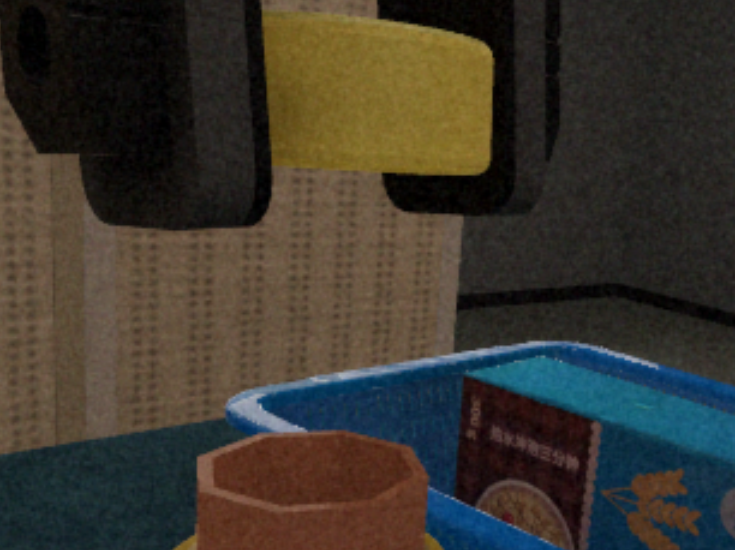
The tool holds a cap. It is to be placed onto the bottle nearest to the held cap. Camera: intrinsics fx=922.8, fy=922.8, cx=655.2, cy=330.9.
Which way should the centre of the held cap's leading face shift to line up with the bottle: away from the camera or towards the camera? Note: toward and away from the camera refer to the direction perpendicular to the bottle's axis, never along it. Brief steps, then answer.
Lower end at (348, 166), bottle at (314, 466)
Gap along the axis ≈ 31.8 mm
Pushed straight on, it lands at (335, 450)
Its miss has a component of 16.0 px away from the camera
Scale that way ≈ 3.3 px/mm
Offset = 16.0 / 3.3 = 4.8 mm
Answer: Towards
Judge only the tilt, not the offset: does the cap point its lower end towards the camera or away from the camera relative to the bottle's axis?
Towards
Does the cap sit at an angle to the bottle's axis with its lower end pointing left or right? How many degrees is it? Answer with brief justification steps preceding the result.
Lower end at (348, 166)
10 mm back along its center line: (349, 69)
If it were straight, that would be at (353, 69)
The difference has a component of 4.2 px left
At about 10.24 px/mm, that's 4.2 / 10.24 = 0.4 mm
Its tail end leans asin(0.4 / 10) = 2° that way, so its lower end points right
Answer: 2 degrees right
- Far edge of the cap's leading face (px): (347, 163)
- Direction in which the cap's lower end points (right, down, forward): [-0.07, 0.98, 0.18]
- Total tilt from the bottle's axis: 3 degrees
